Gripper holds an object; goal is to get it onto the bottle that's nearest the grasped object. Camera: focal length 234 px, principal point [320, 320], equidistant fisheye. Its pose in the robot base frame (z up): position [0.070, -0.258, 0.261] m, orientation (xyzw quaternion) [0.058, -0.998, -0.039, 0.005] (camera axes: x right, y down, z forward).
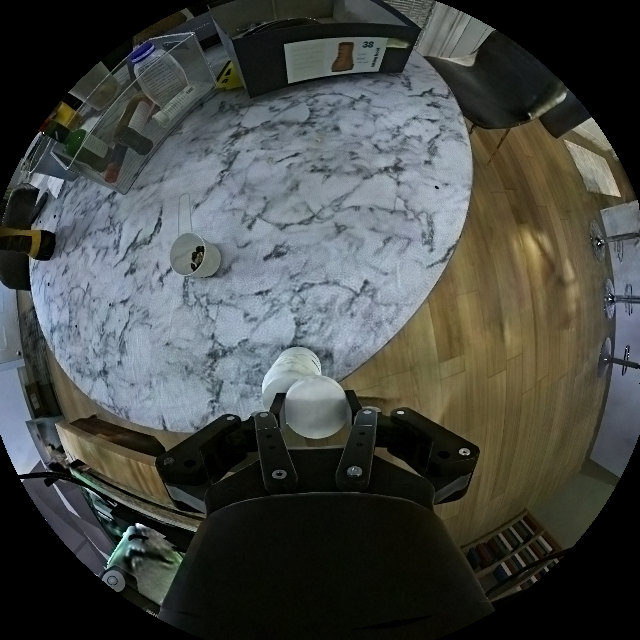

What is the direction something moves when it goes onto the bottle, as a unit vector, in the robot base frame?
[0.00, 0.00, -1.00]
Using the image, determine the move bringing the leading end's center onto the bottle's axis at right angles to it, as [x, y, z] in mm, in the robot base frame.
[21.2, 1.7, 0.0]
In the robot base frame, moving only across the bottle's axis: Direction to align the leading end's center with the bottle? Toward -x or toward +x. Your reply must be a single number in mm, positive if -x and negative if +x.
-21
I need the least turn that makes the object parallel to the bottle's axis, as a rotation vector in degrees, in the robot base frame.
[-5, 0, 0]
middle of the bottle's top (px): [288, 401]
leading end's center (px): [316, 404]
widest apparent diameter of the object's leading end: 62 px
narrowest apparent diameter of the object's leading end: 57 px
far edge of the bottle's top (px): [285, 424]
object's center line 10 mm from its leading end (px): [315, 409]
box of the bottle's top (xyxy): [262, 377, 314, 424]
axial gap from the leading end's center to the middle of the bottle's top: 3 mm
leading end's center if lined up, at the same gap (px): [287, 403]
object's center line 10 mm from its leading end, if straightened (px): [315, 410]
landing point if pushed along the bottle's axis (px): [316, 403]
